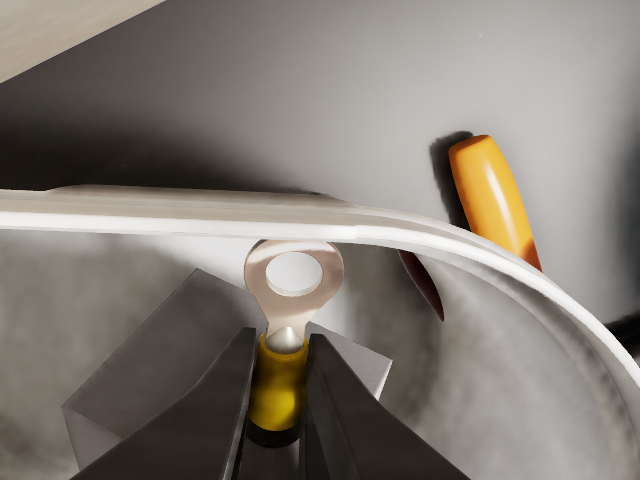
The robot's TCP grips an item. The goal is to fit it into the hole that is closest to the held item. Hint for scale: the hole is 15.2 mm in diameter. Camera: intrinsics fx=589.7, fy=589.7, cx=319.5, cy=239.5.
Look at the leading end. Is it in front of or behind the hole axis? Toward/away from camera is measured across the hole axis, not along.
In front
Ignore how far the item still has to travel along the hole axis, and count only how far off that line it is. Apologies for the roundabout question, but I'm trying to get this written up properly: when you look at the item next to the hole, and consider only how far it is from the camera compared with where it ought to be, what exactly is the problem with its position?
It's too close to the camera
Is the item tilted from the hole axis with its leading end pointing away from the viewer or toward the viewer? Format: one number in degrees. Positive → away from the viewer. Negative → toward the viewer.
-6
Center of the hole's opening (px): (273, 415)
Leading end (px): (274, 406)
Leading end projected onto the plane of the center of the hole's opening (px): (271, 426)
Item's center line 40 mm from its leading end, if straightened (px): (295, 272)
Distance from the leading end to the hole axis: 2.6 mm
